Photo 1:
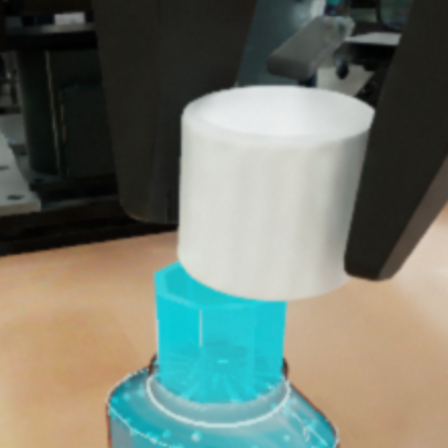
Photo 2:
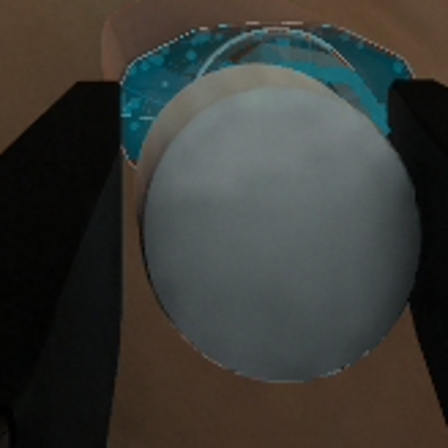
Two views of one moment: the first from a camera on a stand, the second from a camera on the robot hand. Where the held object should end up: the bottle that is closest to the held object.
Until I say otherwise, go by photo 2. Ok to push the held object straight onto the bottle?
Not yet. Swing the held object's tail end 3.0° right and 4.1° down in the image, pivoting on its leading end. Shift the held object 5.5 mm right and 2.8 mm up in the image. Then push it straight on.
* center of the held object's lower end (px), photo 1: [267, 254]
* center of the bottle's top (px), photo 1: [218, 280]
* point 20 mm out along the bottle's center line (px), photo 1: [221, 124]
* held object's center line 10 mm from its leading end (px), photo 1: [273, 180]
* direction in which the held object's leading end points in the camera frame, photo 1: [0.02, 0.82, 0.58]
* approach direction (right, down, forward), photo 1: [0.03, 0.86, 0.50]
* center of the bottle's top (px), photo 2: [308, 151]
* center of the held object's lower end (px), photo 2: [257, 190]
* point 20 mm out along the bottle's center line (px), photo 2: [358, 204]
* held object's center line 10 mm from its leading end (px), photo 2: [270, 211]
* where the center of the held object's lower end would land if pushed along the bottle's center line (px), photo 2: [251, 181]
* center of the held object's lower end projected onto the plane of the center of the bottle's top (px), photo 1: [266, 281]

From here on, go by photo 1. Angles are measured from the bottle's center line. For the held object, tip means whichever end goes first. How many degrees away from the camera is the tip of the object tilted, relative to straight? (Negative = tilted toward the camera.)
5.0°

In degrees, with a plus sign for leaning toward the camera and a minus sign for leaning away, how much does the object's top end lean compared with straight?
+5.0°
